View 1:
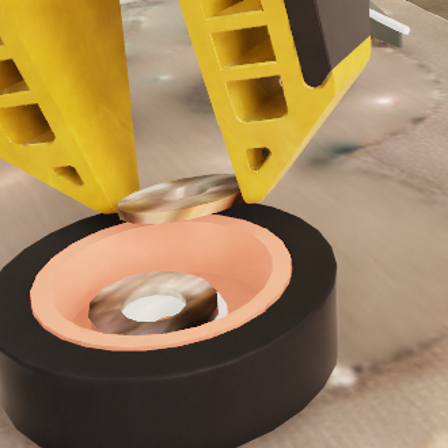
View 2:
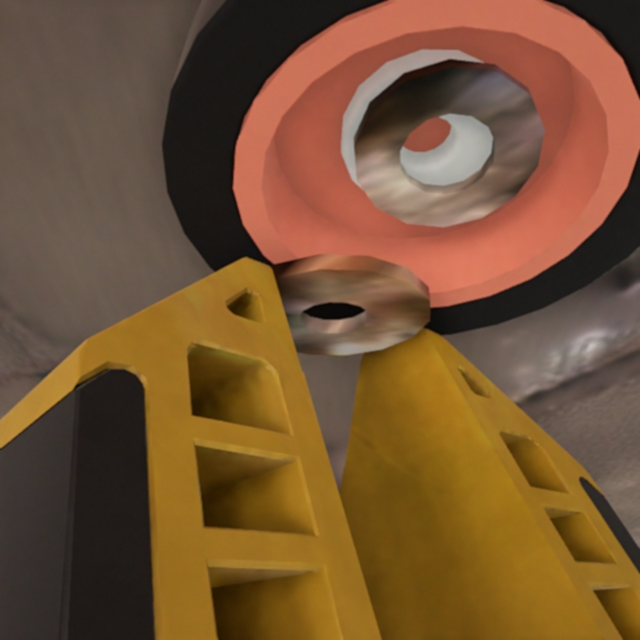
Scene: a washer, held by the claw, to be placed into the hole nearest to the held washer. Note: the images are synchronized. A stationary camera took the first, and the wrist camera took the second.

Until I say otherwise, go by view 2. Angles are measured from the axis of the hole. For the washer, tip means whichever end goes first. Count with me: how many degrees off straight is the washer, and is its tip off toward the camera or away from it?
14 degrees, toward the camera.
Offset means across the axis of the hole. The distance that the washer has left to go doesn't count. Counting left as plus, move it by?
-15 mm
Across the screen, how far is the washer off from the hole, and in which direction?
15 mm to the left
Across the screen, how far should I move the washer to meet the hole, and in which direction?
15 mm to the right
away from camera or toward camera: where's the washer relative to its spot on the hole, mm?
away from camera, 17 mm
